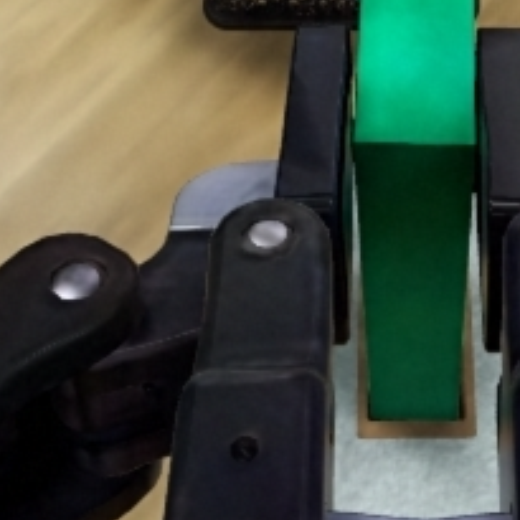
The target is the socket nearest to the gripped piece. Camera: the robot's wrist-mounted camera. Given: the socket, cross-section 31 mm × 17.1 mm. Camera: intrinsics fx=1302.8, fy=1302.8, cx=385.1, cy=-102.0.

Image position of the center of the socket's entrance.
(415, 332)
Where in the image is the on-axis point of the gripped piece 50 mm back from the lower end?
(416, 198)
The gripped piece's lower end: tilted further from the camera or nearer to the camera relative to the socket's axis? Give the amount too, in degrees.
nearer, 1°
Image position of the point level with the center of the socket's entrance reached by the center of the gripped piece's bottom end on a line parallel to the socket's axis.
(415, 341)
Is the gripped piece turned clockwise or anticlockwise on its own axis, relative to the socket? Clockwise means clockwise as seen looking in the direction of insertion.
clockwise
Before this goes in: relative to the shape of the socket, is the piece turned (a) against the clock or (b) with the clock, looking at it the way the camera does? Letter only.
b
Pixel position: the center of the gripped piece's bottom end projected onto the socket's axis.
(415, 330)
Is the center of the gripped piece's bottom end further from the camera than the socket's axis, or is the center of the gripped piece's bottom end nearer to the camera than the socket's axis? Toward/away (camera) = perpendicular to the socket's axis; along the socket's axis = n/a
nearer
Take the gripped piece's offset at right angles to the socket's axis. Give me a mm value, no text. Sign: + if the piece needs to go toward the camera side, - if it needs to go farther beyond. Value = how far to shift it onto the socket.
-2
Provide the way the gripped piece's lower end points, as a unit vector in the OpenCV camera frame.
[0.01, 0.67, 0.74]
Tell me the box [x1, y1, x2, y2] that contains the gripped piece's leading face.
[370, 263, 458, 422]
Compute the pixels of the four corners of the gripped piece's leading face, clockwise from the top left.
(377, 263), (457, 265), (458, 422), (370, 420)
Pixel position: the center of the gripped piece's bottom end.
(415, 339)
